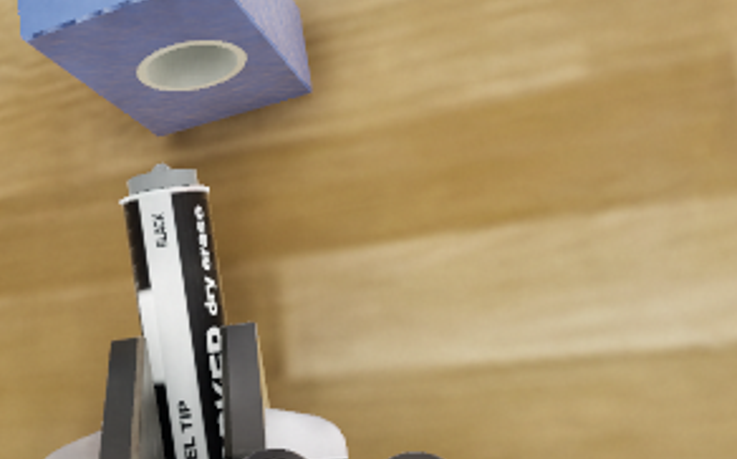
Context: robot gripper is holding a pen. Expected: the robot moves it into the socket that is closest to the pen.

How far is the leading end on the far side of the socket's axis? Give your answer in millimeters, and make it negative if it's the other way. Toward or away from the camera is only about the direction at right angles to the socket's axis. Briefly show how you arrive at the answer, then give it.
Leading end at [159, 163], socket at [191, 67]
Gap along the axis ≈ 21.2 mm
Pushed straight in, it lands at [147, 64]
Its miss has a component of 8.7 px toward the camera
Scale that way ≈ 2.18 px/mm
Offset = 8.7 / 2.18 = 4.0 mm
So: -4.0
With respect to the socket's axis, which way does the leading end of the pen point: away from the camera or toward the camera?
toward
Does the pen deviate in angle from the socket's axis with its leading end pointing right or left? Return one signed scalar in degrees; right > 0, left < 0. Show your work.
Leading end at [159, 163]
50 mm back along its center line: [196, 415]
If it were straight, that would be at [191, 415]
The difference has a component of 3.6 px right
At about 5.24 px/mm, that's 3.6 / 5.24 = 0.7 mm
Its back end leans asin(0.7 / 50) = 1° that way, so its leading end points left
So: -1
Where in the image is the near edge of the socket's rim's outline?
[189, 45]
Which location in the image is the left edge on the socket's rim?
[145, 73]
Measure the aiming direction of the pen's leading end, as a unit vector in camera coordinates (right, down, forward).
[-0.14, -0.99, 0.03]
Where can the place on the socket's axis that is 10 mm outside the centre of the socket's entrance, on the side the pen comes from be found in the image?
[197, 112]
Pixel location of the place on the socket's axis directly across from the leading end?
[204, 164]
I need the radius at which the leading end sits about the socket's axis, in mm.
9.7
